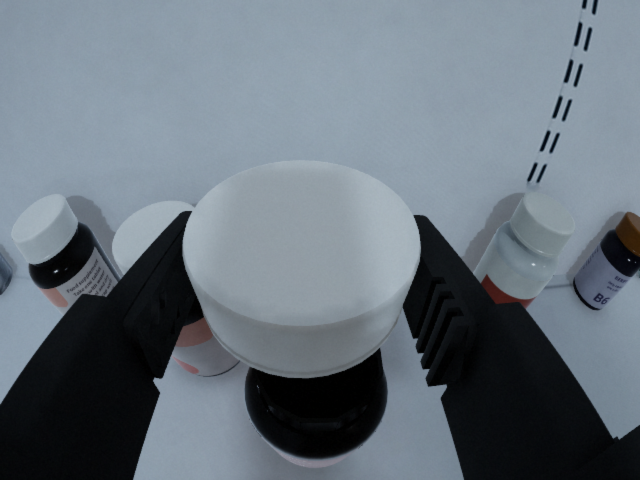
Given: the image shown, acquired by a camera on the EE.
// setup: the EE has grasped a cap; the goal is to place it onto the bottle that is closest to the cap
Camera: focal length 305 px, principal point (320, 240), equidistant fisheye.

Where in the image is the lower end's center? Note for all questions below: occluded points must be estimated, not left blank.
(301, 280)
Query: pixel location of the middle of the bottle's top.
(317, 360)
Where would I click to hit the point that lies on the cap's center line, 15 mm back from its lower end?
(301, 234)
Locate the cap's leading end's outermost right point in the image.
(400, 281)
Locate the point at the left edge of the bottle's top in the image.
(252, 358)
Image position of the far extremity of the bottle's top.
(317, 305)
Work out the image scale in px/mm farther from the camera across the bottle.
2.9
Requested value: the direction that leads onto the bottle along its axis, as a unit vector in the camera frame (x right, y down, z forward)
[-0.03, 0.71, 0.70]
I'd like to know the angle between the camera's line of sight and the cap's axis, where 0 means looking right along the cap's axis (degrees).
38 degrees
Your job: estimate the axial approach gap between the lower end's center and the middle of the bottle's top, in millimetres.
33.5 mm
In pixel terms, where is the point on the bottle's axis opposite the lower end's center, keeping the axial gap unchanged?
(321, 302)
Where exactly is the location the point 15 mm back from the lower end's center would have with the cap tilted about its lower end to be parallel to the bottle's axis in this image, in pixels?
(300, 234)
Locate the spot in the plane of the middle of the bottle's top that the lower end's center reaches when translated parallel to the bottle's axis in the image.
(303, 343)
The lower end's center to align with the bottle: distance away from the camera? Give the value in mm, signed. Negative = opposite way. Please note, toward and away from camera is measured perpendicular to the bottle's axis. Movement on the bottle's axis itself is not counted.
-6.0
